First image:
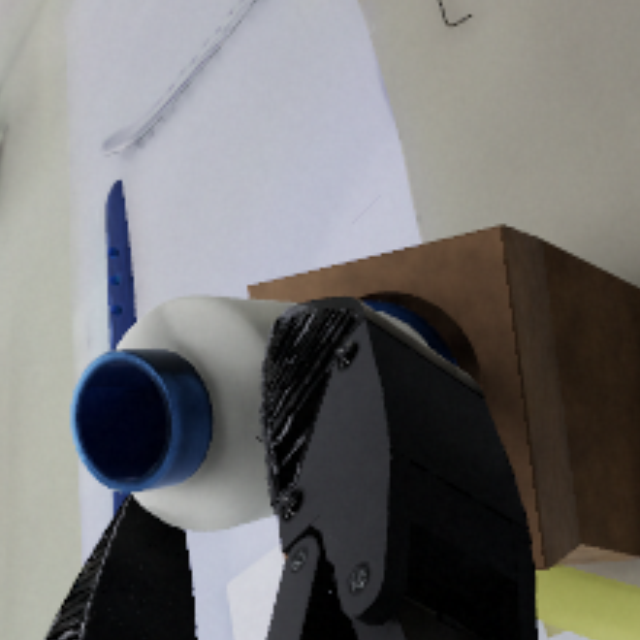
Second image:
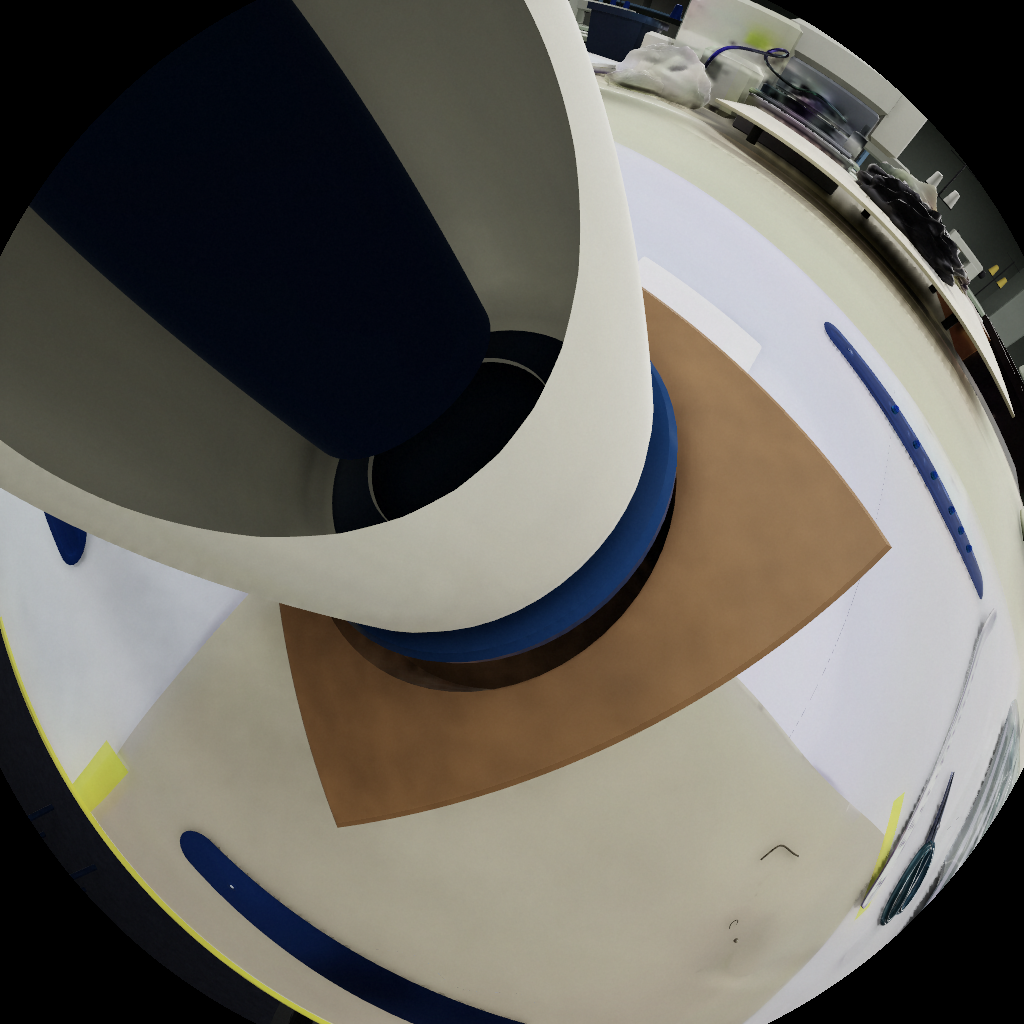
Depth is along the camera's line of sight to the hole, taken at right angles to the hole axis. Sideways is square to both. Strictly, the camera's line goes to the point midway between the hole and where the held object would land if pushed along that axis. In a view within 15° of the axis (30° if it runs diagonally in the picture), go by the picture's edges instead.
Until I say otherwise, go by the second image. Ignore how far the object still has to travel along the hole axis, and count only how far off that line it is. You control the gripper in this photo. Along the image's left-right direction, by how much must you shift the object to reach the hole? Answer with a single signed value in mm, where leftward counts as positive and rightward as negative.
+2.9 mm
